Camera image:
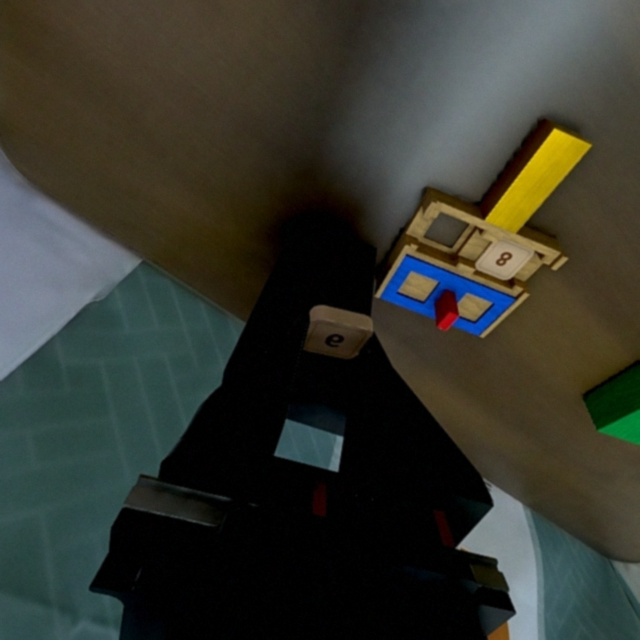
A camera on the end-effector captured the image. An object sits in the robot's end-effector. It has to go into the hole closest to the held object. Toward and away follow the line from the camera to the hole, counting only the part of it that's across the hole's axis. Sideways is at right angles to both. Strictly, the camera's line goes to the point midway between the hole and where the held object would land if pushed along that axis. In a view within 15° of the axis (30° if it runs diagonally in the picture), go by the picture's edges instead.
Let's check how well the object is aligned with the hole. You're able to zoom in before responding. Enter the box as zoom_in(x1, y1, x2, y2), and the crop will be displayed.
zoom_in(270, 280, 380, 390)
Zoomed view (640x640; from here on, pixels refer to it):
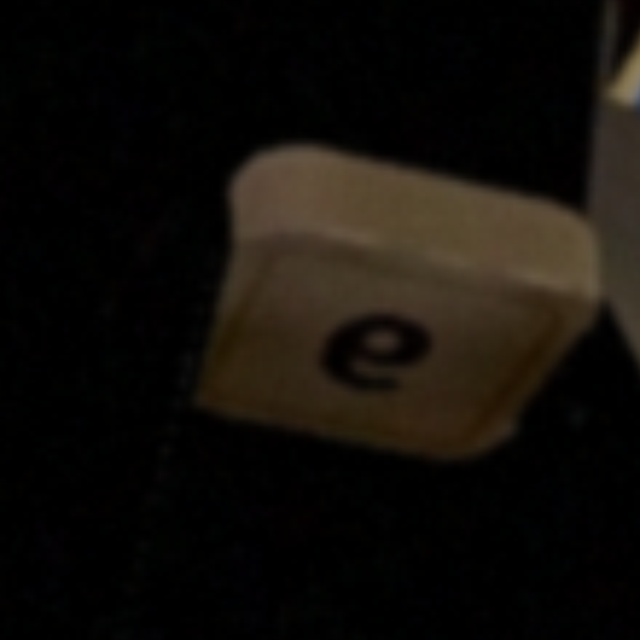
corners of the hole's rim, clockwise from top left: (176, 346), (495, 455), (486, 532), (155, 420)
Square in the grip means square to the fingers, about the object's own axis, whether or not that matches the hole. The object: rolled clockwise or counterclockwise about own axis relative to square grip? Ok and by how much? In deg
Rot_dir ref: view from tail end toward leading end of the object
counterclockwise, 6°
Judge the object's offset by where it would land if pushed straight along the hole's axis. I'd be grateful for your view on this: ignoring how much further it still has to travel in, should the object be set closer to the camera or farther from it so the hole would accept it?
closer
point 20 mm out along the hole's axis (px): (411, 287)
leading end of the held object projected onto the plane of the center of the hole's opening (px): (318, 411)
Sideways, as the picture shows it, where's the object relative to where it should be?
Too far left
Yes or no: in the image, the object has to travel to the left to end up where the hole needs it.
No
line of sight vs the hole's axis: 40°
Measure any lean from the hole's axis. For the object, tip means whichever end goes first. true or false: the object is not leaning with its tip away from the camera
false
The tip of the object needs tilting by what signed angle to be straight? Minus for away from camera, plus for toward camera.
+8°
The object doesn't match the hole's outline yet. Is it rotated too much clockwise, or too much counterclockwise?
It's rotated too much counterclockwise.
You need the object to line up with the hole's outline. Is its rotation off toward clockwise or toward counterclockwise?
It's off toward counterclockwise.
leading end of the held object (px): (324, 399)
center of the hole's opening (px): (329, 438)
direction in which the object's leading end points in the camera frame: [-0.28, 0.54, 0.79]
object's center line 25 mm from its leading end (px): (425, 236)
